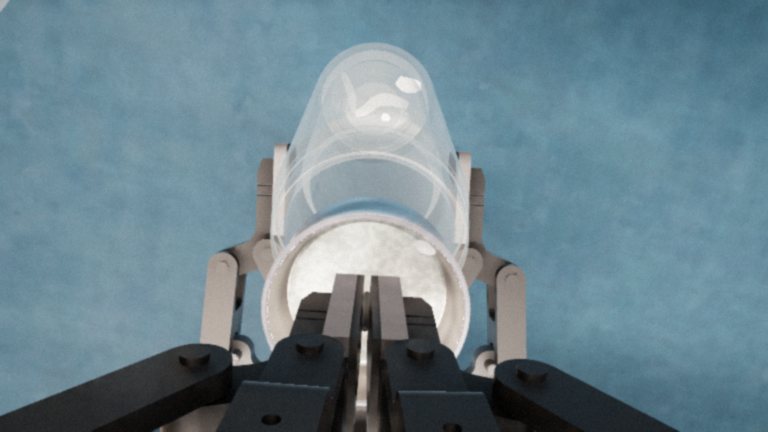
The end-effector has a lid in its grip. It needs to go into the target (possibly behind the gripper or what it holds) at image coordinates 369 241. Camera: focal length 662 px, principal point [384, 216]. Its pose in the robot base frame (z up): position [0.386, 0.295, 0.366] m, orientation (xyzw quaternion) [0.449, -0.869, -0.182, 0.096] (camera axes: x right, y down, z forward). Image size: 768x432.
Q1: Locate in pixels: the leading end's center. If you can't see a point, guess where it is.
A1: [367, 281]
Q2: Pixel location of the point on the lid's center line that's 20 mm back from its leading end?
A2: [365, 311]
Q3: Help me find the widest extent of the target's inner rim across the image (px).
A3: 176
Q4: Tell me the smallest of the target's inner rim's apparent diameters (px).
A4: 156
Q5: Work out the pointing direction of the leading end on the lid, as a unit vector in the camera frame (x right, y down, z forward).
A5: [0.00, -0.27, 0.96]
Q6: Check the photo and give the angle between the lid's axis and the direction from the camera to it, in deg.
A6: 21.4
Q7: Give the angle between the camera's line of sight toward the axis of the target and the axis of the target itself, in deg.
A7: 26.0
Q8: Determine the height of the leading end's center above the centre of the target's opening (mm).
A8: 25
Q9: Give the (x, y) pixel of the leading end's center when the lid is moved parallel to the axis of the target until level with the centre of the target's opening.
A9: [369, 240]
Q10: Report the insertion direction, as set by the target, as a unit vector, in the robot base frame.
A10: [0.00, 0.00, -1.00]
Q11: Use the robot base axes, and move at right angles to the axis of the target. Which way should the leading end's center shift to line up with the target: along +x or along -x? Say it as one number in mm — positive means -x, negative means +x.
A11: 0
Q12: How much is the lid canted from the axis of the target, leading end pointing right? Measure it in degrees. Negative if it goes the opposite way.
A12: 0.3
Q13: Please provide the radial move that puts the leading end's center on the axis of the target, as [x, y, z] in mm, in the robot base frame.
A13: [-0.3, 0.0, 0.0]
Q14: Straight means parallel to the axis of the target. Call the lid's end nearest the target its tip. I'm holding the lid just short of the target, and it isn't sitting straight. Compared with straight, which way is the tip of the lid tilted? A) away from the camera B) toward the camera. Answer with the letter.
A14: A
